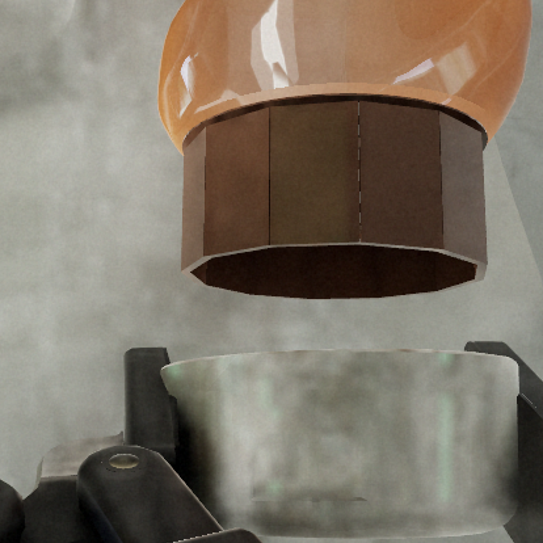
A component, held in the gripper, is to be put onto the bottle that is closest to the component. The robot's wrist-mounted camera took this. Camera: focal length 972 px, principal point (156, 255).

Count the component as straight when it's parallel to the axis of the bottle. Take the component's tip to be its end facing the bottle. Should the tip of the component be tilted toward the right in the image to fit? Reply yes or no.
yes
